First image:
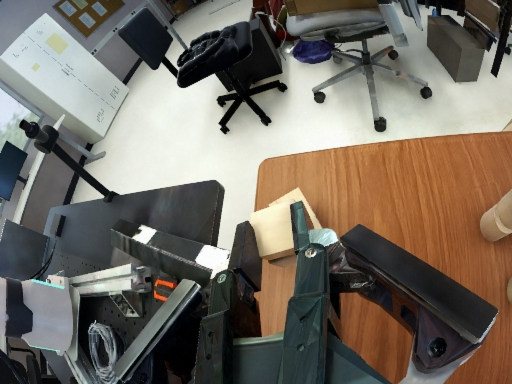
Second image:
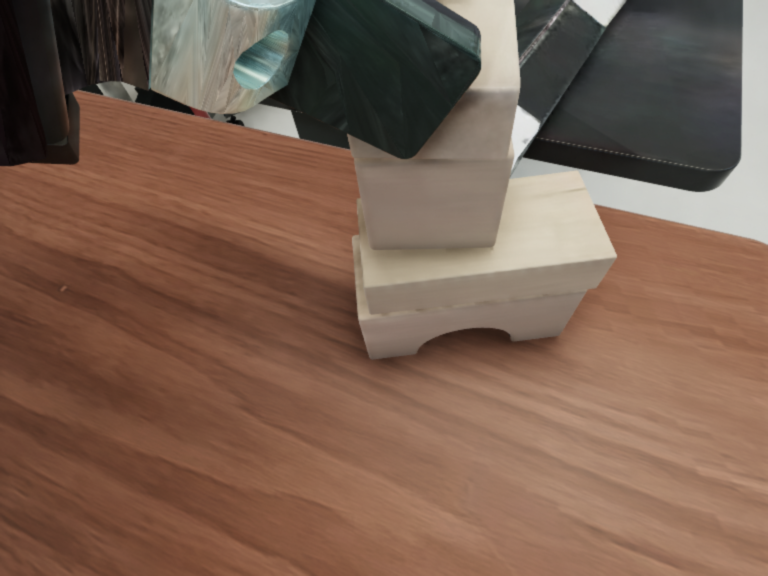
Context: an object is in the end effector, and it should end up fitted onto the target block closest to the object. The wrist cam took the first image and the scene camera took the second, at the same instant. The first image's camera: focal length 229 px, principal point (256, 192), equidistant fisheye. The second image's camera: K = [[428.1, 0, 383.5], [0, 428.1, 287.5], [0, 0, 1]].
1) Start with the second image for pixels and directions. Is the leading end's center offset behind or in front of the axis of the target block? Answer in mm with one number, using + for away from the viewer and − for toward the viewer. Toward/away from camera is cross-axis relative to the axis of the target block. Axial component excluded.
0
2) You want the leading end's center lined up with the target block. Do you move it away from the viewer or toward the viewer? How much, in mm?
0 mm
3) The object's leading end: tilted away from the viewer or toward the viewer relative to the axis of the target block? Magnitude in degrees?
0°
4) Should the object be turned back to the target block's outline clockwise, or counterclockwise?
counterclockwise
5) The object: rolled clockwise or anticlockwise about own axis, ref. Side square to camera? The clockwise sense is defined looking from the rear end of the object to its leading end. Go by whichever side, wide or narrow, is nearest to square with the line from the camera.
clockwise
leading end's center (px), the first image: (283, 233)
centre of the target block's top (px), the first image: (282, 234)
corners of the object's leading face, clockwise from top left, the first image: (258, 220), (299, 205), (311, 248), (266, 261)
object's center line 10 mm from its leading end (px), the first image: (278, 229)
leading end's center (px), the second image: (432, 109)
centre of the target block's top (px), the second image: (431, 108)
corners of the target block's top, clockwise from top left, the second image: (361, 70), (500, 62), (517, 155), (352, 162)
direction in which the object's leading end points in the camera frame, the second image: [0.09, 0.51, 0.85]
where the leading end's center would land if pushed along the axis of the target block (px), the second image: (432, 110)
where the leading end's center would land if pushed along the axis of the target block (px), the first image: (283, 233)
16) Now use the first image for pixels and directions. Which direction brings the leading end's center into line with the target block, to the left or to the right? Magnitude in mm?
0 mm
